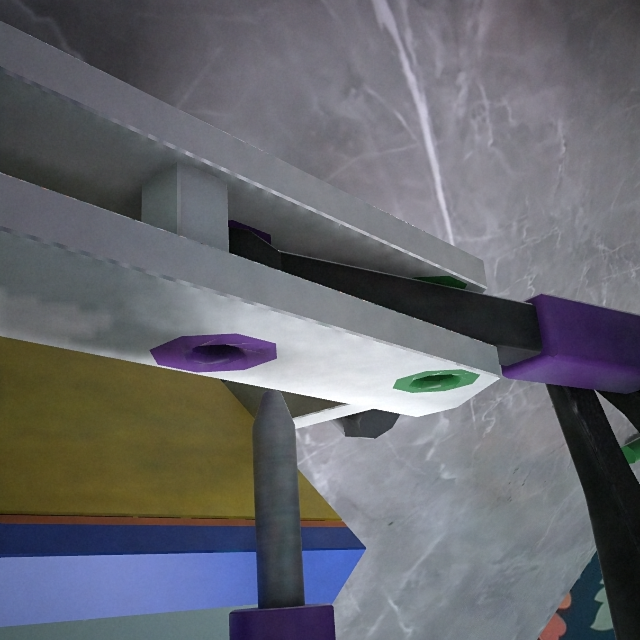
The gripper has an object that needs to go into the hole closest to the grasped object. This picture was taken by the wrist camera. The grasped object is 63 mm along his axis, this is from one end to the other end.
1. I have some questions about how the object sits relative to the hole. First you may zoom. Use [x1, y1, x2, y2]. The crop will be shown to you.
[50, 250, 440, 640]
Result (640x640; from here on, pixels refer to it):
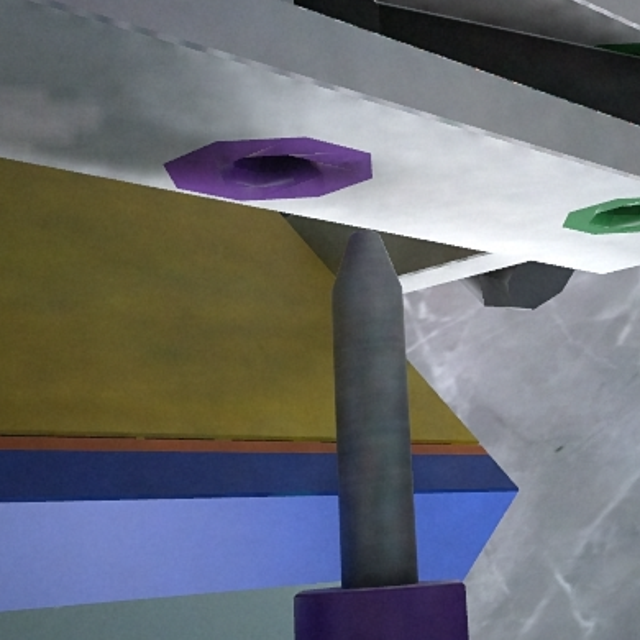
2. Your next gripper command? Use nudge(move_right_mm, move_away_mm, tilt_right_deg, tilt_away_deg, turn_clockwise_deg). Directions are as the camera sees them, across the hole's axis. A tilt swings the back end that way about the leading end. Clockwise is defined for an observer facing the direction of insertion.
nudge(-7.7, -1.8, 0, -1, 0)
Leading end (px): (364, 232)
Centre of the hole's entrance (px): (271, 171)
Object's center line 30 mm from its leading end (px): (381, 610)
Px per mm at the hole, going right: 11.9
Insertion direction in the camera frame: [-0.07, -0.94, 0.34]
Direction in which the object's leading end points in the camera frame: [-0.06, -0.94, 0.33]
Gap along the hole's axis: 5 mm
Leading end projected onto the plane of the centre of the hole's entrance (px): (361, 174)
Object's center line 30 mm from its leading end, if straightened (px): (381, 611)
